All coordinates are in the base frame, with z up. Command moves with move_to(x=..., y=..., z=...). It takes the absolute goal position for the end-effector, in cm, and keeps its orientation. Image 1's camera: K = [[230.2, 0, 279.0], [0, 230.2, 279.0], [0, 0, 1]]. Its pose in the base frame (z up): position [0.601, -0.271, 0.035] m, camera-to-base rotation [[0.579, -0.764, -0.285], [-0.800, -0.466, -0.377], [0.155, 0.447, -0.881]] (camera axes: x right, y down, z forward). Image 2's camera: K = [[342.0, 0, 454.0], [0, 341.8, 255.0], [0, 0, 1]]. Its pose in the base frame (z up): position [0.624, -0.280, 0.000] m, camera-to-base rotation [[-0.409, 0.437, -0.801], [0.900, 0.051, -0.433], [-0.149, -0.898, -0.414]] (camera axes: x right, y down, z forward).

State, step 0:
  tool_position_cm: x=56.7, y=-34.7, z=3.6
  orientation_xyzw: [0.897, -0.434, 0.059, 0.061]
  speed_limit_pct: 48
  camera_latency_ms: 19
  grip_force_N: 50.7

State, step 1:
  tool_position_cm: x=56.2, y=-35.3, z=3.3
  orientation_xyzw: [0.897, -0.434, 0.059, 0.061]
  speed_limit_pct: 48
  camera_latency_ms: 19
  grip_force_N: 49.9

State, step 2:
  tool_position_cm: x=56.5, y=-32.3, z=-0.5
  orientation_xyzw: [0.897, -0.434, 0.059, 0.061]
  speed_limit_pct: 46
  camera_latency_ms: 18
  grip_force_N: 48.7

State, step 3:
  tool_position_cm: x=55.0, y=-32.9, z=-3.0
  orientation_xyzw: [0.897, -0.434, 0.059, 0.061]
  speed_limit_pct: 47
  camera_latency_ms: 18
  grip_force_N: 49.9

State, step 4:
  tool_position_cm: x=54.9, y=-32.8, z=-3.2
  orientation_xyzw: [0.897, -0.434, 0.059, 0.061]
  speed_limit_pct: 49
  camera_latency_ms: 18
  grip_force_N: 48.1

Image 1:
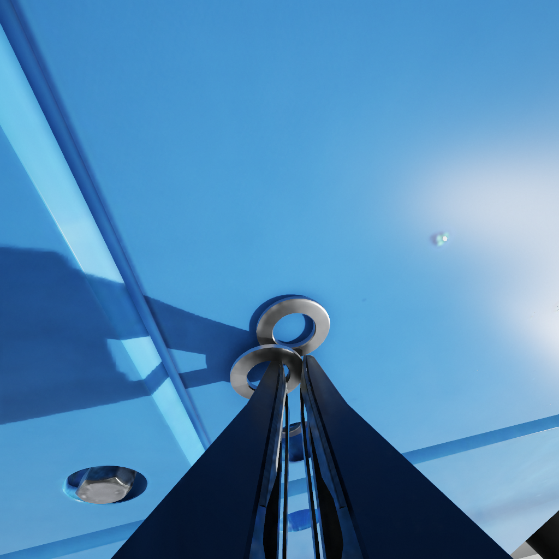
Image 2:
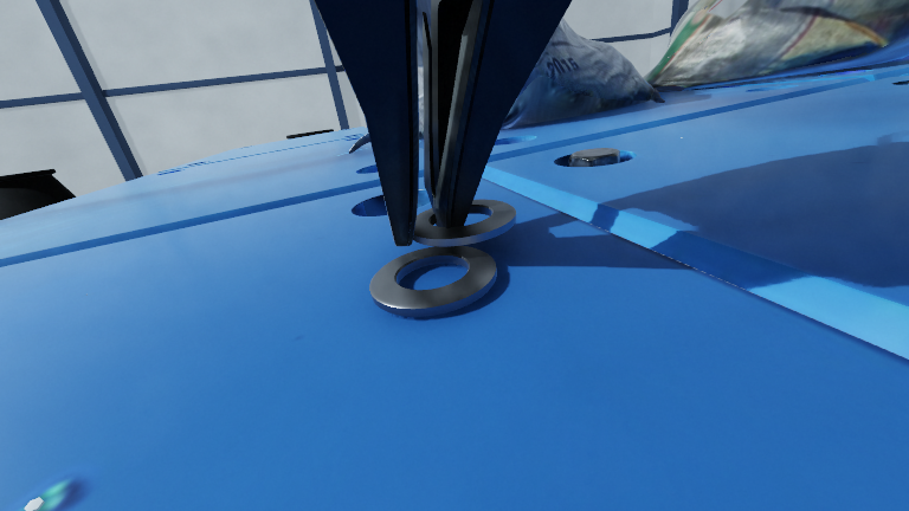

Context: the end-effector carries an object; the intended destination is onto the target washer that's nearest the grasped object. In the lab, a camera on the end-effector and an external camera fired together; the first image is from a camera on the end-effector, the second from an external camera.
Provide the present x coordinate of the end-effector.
54.9
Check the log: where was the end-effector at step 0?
x=56.7, y=-34.7, z=3.6
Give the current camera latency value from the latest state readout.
18 ms
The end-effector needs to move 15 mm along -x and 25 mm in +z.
move_to(x=53.4, y=-32.8, z=-0.7)
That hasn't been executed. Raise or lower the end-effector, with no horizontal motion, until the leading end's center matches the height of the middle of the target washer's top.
move_to(x=54.9, y=-32.8, z=-3.6)
